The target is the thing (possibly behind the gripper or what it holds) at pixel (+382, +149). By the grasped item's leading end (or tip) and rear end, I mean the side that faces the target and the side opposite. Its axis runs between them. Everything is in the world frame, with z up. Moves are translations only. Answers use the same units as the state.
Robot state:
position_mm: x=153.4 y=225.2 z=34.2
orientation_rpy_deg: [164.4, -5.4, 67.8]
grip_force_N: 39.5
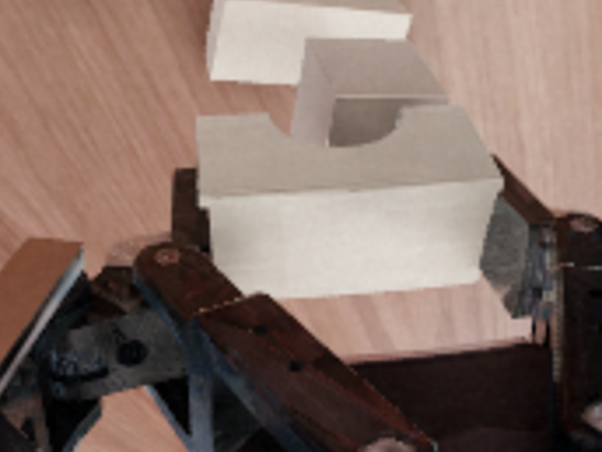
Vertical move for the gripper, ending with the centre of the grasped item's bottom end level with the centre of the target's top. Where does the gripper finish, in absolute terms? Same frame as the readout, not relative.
x=153.4 y=225.2 z=30.7
